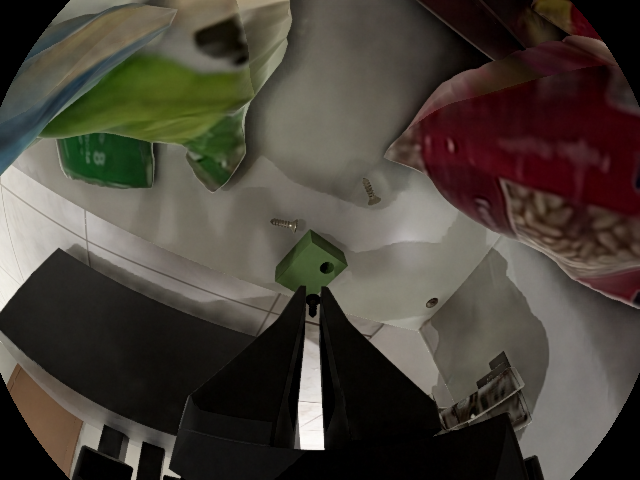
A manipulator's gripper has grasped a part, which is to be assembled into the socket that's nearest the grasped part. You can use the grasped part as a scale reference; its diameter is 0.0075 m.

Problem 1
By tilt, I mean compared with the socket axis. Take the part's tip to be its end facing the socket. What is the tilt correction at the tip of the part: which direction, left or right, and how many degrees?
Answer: Left, 5°
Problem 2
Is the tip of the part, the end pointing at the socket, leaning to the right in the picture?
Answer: Yes
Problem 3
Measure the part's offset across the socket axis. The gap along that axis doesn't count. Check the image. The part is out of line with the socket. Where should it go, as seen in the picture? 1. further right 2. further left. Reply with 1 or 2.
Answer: 1
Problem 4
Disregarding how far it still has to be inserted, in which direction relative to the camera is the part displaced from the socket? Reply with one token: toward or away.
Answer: toward
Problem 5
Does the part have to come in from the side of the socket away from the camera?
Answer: No
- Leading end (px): (313, 299)
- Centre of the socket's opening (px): (327, 268)
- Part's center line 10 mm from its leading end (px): (312, 313)
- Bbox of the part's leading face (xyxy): [305, 293, 320, 304]
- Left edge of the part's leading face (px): (305, 299)
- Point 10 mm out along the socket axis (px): (329, 279)
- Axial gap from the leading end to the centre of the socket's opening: 25 mm
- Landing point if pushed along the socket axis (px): (309, 268)
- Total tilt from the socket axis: 7 deg
